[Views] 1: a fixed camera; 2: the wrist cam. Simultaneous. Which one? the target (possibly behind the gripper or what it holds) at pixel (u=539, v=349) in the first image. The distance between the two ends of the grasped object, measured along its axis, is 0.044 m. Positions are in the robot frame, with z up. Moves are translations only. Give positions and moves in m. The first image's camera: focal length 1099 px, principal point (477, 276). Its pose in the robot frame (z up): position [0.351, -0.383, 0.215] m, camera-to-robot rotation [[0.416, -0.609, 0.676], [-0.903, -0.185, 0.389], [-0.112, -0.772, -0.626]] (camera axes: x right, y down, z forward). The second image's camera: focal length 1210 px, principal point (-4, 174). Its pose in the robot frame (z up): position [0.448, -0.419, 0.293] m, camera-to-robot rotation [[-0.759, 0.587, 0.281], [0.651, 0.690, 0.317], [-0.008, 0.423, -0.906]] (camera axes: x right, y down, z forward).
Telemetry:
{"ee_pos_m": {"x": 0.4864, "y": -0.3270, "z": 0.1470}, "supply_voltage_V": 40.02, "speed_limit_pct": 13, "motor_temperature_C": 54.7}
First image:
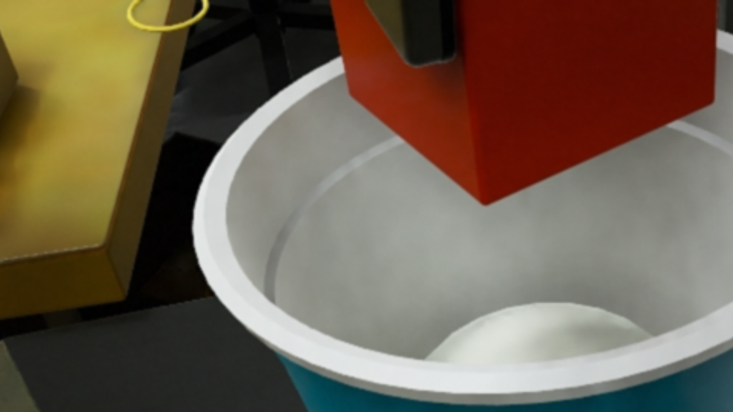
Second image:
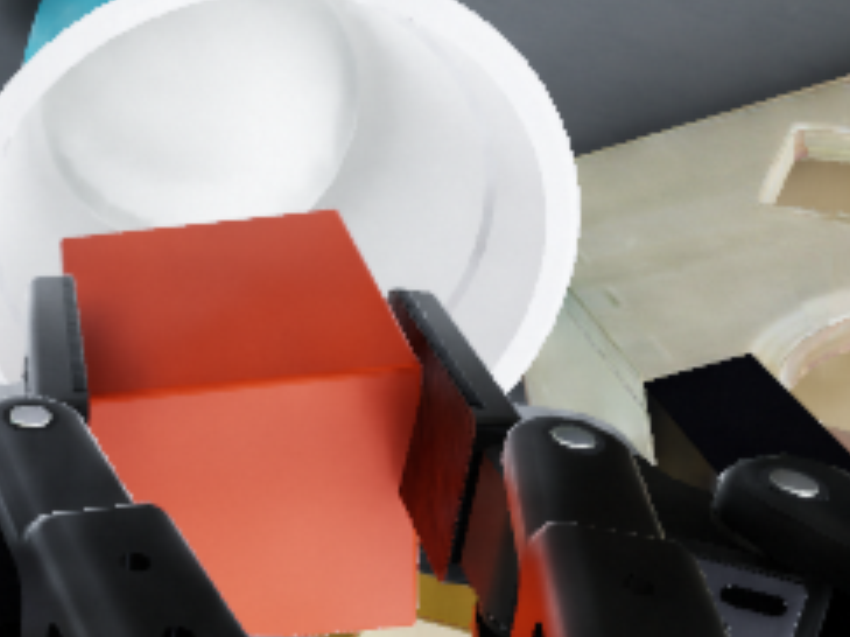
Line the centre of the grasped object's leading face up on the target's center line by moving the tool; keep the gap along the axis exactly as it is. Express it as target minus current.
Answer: {"x": -0.0148, "y": -0.0052, "z": 0.0000}
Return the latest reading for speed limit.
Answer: 13%
